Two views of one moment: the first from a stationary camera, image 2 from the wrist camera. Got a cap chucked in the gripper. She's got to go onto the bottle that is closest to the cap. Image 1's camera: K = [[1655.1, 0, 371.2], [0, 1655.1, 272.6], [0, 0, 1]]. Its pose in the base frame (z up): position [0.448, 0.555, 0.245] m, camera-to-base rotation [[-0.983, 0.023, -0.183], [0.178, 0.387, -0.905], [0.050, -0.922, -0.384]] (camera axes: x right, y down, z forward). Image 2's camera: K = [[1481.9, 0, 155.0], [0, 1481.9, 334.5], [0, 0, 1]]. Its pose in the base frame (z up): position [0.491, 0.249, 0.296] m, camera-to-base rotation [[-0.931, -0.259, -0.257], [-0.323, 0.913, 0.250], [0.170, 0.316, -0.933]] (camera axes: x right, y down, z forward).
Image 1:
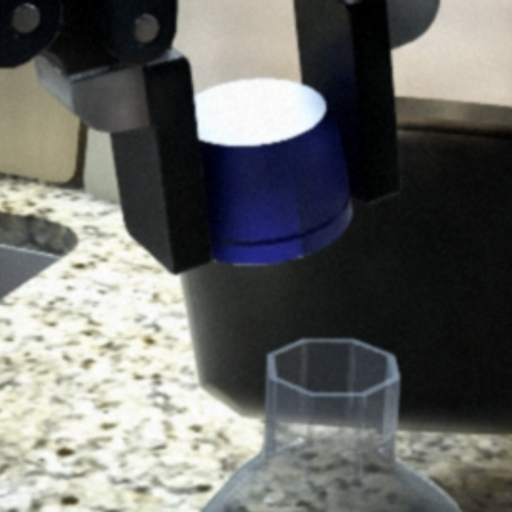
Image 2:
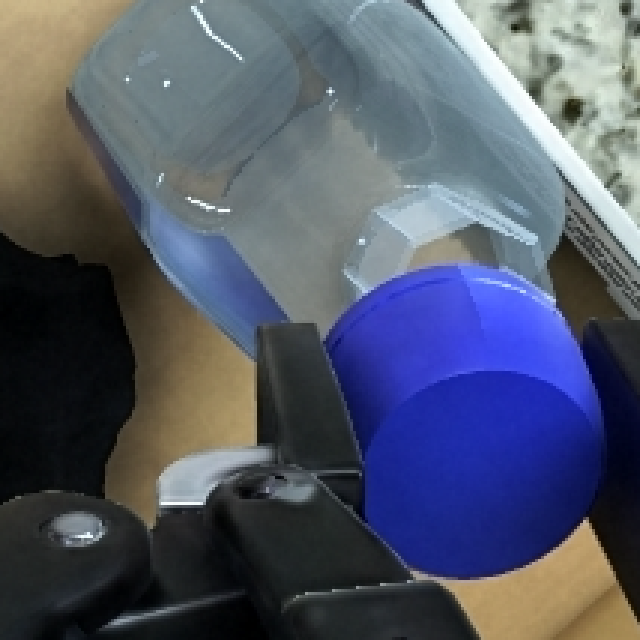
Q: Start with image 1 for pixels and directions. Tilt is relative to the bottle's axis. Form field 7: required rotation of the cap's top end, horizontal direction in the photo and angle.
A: Right, 6°
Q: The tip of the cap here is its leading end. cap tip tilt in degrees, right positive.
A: 6
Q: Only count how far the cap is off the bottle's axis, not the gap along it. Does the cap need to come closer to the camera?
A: No.
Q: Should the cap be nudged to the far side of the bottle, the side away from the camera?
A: Yes
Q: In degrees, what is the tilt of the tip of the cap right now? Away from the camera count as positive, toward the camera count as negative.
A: +9°
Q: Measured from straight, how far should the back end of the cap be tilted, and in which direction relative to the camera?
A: 9°, away from the camera
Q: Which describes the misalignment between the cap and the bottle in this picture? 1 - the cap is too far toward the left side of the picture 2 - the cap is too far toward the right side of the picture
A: 1
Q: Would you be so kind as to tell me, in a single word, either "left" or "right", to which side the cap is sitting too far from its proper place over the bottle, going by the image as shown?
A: left
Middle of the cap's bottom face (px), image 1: (262, 221)
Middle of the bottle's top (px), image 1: (332, 366)
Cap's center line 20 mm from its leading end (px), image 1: (253, 119)
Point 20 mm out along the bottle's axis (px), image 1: (337, 267)
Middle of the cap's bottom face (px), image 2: (442, 386)
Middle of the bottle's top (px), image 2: (468, 302)
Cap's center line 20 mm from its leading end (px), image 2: (477, 470)
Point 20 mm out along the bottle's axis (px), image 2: (526, 349)
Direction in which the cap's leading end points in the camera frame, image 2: [-0.01, -0.41, 0.91]
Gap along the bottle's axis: 0.0310 m
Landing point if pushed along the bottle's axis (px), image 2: (362, 307)
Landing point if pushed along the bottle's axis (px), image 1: (258, 380)
